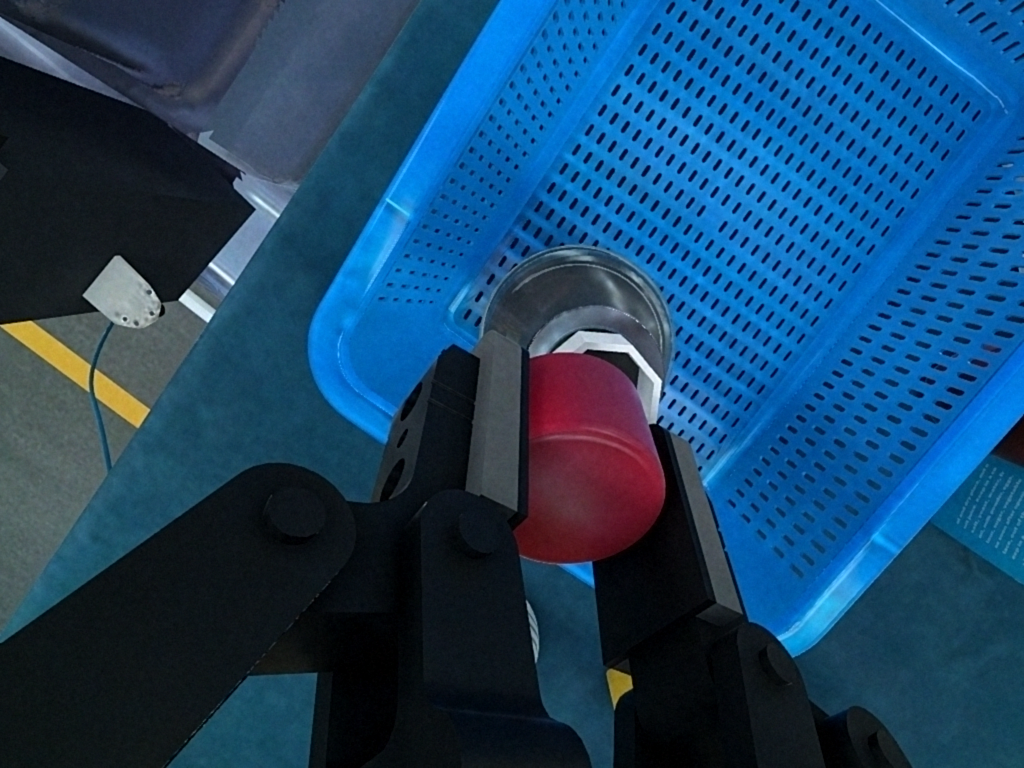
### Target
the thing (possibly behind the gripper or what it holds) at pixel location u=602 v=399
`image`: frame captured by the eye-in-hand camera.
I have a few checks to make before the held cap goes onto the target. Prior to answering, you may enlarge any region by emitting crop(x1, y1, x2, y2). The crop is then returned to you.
crop(420, 170, 770, 520)
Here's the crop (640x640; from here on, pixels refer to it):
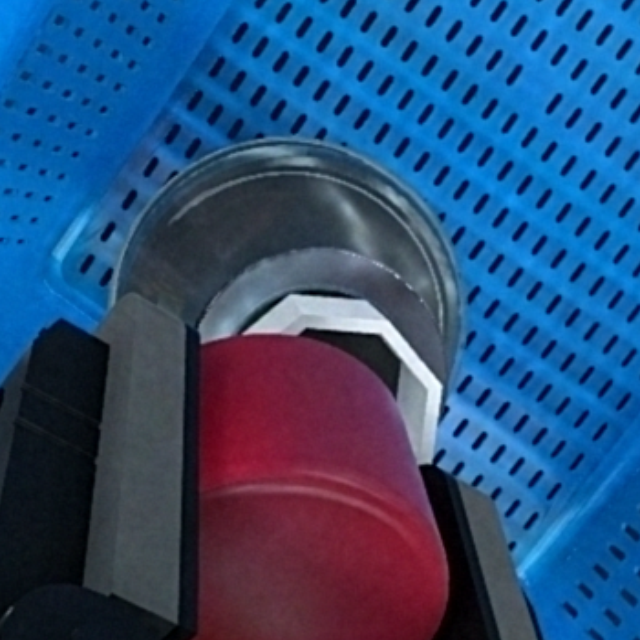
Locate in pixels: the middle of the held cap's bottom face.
(256, 461)
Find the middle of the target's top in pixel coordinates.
(334, 419)
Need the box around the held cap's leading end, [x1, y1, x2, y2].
[107, 333, 407, 571]
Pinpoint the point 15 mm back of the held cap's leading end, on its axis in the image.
(269, 565)
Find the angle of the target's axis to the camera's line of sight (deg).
15
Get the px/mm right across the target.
9.1
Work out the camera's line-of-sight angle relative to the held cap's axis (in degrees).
38
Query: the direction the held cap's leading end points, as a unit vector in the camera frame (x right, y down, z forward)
[-0.01, -0.56, 0.83]
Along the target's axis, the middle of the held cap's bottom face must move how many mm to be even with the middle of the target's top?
Unclear from nearly end-on: probably 11 to 25 mm. A side view would help.
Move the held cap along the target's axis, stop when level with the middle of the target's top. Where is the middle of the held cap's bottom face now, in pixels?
(250, 427)
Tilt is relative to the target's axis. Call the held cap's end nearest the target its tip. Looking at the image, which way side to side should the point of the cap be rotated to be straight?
Right
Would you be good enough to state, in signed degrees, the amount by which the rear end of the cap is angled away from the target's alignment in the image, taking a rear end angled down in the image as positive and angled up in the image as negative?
+22°
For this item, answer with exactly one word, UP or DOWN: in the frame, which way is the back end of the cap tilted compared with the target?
DOWN
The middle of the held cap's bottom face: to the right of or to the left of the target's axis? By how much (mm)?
9.2 mm left
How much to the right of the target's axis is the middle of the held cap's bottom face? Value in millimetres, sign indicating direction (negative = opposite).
-9.2
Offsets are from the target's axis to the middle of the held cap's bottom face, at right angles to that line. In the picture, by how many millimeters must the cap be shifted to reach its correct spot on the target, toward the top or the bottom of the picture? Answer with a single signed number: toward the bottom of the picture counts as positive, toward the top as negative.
-1.0 mm
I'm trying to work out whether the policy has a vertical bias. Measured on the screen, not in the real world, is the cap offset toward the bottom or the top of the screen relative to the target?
Bottom
